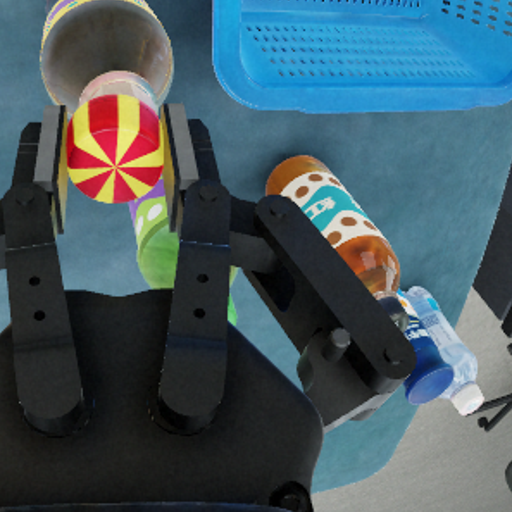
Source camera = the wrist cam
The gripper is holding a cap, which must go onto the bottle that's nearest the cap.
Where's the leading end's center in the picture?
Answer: [114, 136]
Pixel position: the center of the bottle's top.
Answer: [123, 130]
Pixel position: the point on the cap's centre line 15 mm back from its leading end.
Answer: [115, 162]
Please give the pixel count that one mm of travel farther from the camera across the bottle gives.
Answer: 2.6
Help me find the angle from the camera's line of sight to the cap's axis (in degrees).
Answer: 31°
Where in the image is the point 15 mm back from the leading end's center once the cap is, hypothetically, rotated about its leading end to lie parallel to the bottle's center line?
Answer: [118, 157]
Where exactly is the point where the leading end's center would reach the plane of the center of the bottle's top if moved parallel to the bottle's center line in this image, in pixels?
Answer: [112, 125]
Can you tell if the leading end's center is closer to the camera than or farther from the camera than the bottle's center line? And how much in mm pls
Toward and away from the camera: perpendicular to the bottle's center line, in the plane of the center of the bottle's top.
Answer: closer, 3.0 mm
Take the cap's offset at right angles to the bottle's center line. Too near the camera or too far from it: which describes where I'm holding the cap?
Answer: Too near the camera.
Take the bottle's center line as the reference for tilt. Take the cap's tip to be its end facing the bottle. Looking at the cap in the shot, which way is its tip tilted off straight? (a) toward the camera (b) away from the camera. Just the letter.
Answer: a
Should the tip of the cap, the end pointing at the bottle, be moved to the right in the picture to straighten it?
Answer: No
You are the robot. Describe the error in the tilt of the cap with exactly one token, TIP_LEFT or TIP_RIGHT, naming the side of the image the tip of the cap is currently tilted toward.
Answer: TIP_RIGHT
